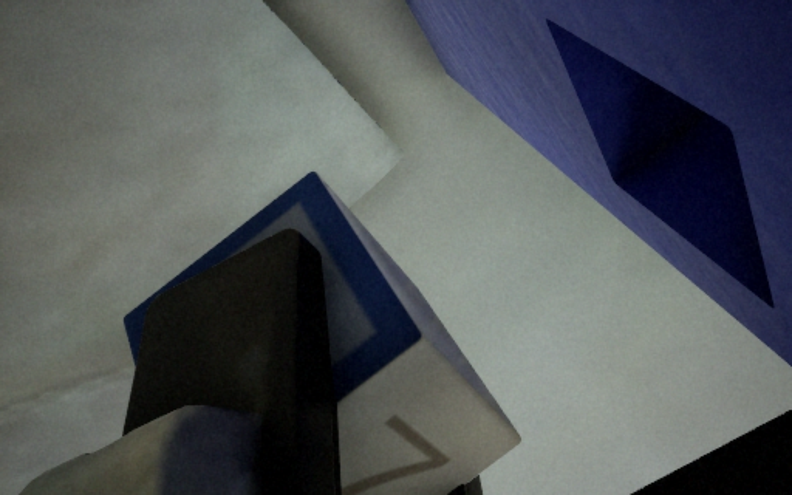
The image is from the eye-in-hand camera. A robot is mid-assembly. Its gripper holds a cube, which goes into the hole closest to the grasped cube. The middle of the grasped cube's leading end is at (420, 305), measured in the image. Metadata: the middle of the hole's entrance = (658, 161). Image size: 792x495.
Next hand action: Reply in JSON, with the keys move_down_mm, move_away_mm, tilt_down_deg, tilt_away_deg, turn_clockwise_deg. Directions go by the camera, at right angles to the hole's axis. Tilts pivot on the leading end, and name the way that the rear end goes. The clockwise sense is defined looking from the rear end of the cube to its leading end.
{"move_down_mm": 3.5, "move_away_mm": -0.4, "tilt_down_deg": 0, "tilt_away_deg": -1, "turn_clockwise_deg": -5}
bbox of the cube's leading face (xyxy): [312, 166, 525, 442]
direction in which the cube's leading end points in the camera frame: [0.79, -0.61, -0.04]
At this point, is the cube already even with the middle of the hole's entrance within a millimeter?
no
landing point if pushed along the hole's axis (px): (638, 139)
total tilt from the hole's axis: 1 degree
